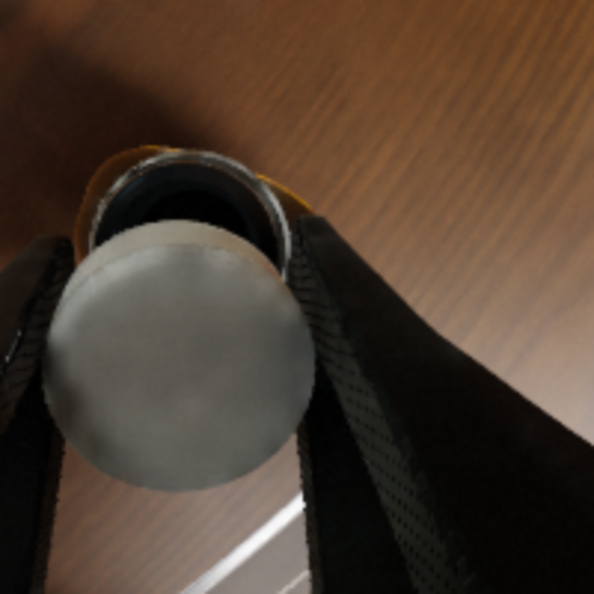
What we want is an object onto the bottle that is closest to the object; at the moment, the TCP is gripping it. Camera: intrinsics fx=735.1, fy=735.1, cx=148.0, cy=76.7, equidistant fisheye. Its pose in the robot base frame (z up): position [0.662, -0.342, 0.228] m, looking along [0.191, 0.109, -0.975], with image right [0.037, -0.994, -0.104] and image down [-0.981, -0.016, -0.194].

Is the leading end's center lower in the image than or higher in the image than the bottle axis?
Lower
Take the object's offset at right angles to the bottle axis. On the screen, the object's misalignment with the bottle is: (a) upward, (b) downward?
(b) downward
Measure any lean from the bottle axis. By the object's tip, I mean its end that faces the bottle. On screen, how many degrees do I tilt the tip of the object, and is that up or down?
9°, down
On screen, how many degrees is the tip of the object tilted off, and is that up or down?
9°, up
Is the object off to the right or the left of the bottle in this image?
The left
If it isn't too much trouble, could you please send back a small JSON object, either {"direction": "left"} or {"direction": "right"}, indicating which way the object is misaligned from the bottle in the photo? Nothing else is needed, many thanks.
{"direction": "left"}
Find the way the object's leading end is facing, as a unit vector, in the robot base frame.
[0.15, 0.10, -0.98]
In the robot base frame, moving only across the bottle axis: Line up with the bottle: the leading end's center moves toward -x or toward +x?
+x
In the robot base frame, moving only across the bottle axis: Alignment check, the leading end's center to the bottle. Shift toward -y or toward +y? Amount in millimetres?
-y, 0.4 mm
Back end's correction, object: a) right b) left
b
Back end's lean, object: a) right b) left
a
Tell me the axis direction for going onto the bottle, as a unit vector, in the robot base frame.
[0.00, 0.00, -1.00]
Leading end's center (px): (175, 339)
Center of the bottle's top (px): (184, 254)
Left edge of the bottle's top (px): (89, 253)
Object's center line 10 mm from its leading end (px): (178, 366)
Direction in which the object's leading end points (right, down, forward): [0.01, 0.04, 1.00]
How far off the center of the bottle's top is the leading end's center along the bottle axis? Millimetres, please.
Hard to tell when looking along the axis: roughly 0 to 6 mm. A look from the side would settle it.
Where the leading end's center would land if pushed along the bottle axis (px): (178, 333)
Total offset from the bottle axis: 10.6 mm
